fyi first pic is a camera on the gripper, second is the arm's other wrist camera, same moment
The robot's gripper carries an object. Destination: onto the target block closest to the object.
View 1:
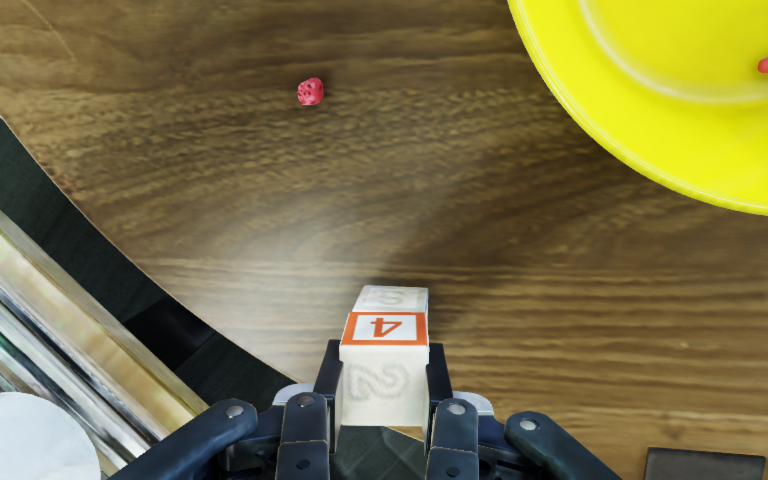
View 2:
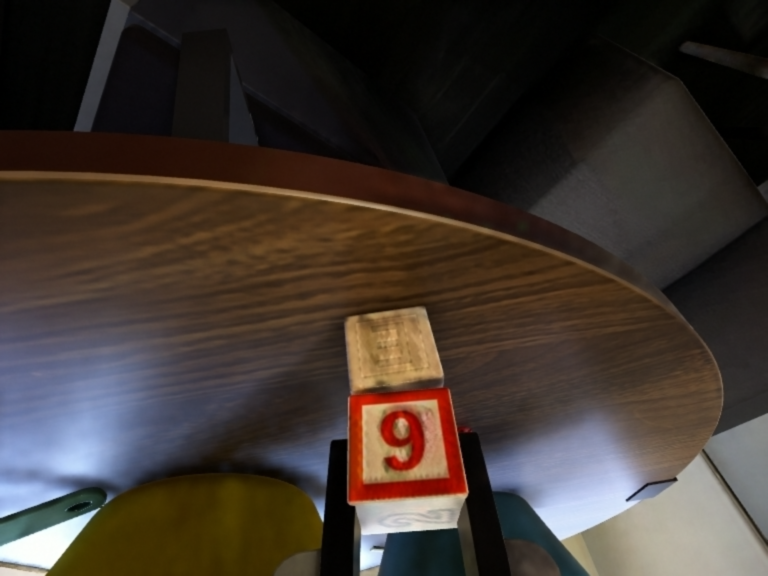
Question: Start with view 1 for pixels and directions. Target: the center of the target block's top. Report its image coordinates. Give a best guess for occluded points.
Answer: [387, 345]
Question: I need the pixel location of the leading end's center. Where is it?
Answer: [387, 347]
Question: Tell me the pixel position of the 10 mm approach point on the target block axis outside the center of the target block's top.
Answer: [384, 356]
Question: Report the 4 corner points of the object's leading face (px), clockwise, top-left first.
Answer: [348, 309], [426, 311], [424, 384], [349, 382]
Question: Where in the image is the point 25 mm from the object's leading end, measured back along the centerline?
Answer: [384, 379]
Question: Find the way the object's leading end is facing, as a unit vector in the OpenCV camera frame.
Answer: [0.04, -0.24, 0.97]
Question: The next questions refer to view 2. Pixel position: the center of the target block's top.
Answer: [399, 406]
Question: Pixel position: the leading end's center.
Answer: [400, 413]
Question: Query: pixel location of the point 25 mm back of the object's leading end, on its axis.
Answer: [406, 498]
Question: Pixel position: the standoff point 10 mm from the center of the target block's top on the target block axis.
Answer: [404, 436]
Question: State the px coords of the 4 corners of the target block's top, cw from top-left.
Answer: [348, 391], [445, 376], [441, 419], [359, 432]
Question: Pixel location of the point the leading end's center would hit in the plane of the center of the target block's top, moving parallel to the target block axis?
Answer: [398, 407]
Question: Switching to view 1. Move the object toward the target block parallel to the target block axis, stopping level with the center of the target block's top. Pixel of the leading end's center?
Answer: [387, 345]
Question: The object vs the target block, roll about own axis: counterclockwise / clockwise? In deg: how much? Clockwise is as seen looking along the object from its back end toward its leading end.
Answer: 0°
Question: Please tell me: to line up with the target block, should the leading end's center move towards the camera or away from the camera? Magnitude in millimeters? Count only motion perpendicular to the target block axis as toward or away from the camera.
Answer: away, 0.3 mm
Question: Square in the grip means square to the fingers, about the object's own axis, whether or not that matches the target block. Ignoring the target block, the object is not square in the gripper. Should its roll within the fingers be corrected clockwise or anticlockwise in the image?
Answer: Clockwise
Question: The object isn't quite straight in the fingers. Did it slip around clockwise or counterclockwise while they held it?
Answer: It slipped around counterclockwise, 2 degrees.
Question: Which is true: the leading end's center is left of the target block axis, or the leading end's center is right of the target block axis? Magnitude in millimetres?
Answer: 0.0 mm
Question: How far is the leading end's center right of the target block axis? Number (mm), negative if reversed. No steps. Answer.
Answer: 0.0
